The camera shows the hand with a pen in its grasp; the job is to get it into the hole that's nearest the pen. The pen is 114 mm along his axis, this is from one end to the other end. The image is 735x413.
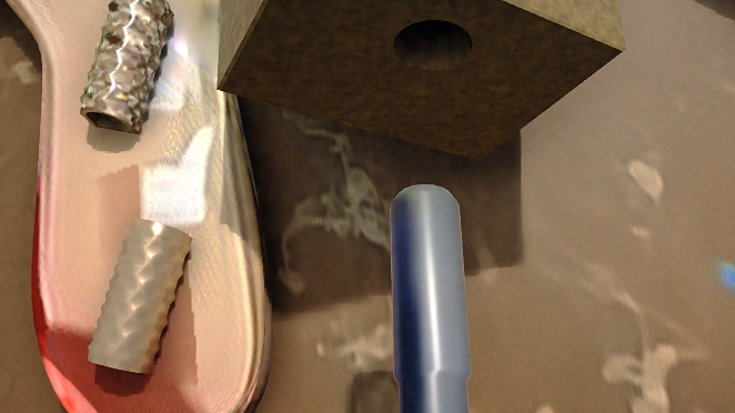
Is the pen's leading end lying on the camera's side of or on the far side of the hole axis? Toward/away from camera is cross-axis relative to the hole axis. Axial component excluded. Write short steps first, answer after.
Leading end at (424, 196), hole at (432, 46)
Gap along the axis ≈ 26.5 mm
Pushed straight in, it lands at (417, 76)
Its miss has a component of 29.1 px away from the camera
Scale that way ≈ 3.23 px/mm
Offset = 29.1 / 3.23 = 9.0 mm
Answer: far side
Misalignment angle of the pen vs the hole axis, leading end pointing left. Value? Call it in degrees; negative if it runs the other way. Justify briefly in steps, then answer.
Leading end at (424, 196)
30 mm back along its center line: (431, 351)
If it were straight, that would be at (432, 352)
The difference has a component of 0.9 px left
At about 5.78 px/mm, that's 0.9 / 5.78 = 0.2 mm
Its back end leans asin(0.2 / 30) = 0° that way
Answer: 0
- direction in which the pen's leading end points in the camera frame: [-0.04, -0.94, 0.34]
